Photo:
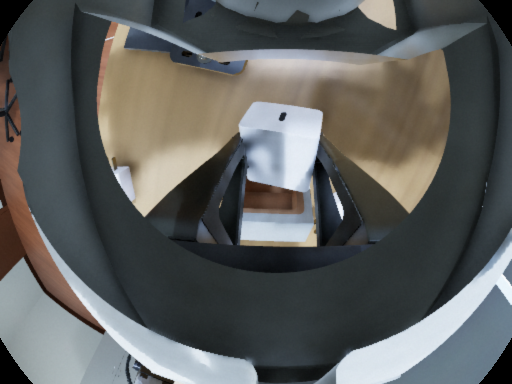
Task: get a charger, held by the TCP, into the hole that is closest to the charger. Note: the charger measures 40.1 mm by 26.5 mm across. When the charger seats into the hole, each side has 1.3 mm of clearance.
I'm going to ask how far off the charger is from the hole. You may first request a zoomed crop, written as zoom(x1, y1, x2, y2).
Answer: zoom(170, 80, 310, 220)
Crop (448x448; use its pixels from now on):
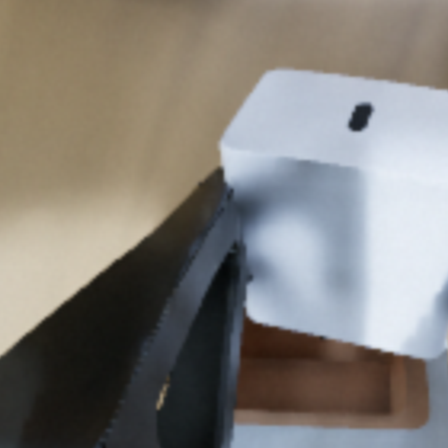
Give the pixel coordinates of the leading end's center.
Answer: [354, 339]
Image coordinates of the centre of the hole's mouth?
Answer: [310, 357]
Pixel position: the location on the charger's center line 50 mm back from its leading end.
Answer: [359, 158]
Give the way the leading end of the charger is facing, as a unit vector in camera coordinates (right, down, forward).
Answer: [0.07, 0.58, 0.81]
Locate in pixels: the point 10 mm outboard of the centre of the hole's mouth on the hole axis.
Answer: [311, 330]
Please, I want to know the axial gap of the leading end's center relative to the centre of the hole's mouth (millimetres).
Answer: 3.3 mm
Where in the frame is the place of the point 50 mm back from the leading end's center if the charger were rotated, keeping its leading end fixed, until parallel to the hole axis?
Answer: [375, 159]
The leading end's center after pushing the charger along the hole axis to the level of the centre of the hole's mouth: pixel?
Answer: [353, 348]
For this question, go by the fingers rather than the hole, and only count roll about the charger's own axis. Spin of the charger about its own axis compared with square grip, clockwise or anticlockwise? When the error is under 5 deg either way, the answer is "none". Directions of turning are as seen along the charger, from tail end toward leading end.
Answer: clockwise
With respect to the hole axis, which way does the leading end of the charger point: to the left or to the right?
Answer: right
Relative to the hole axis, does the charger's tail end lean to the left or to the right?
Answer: left
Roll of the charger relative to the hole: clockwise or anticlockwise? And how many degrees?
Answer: clockwise, 15 deg
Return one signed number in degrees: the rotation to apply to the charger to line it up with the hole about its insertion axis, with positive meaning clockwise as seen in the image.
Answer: -15
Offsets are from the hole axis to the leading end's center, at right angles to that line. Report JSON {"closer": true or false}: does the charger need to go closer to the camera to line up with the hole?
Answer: {"closer": true}
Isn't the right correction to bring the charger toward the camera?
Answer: Yes
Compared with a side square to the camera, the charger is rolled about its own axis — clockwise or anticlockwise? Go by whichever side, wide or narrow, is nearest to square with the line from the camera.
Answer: clockwise
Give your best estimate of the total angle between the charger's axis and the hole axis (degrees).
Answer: 3 deg
